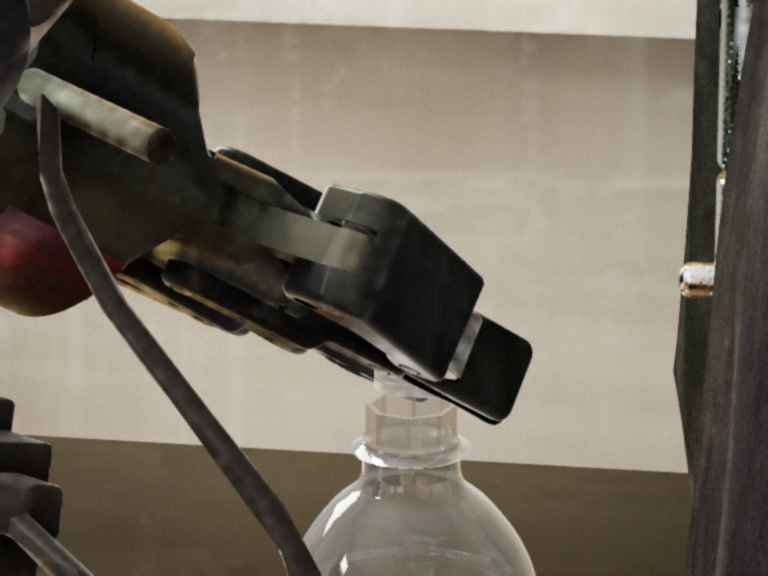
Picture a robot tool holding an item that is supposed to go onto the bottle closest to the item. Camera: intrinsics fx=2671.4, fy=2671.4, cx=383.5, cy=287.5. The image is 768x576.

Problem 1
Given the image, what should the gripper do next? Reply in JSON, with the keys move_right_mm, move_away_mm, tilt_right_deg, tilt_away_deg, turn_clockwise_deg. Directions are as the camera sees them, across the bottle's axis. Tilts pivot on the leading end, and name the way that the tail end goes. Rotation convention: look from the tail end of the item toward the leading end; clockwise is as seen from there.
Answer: {"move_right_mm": -4.9, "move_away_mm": 0.1, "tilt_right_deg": 1, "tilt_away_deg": -7, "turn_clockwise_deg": 0}
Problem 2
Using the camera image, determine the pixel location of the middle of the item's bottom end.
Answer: (430, 386)
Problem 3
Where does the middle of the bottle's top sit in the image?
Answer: (410, 404)
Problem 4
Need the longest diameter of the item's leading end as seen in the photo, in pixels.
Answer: 112
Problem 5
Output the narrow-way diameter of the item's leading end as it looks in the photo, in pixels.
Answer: 23
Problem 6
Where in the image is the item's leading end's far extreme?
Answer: (429, 374)
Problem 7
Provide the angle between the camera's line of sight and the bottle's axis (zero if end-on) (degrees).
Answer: 71
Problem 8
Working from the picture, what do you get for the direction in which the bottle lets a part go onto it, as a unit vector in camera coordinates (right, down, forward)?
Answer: [0.00, 0.96, 0.29]
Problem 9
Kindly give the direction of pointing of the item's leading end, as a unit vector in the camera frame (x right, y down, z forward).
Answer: [0.02, 0.98, 0.17]
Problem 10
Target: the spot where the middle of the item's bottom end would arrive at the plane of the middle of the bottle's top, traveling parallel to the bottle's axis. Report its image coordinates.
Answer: (430, 404)
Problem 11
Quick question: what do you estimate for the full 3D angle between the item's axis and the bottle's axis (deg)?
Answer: 7
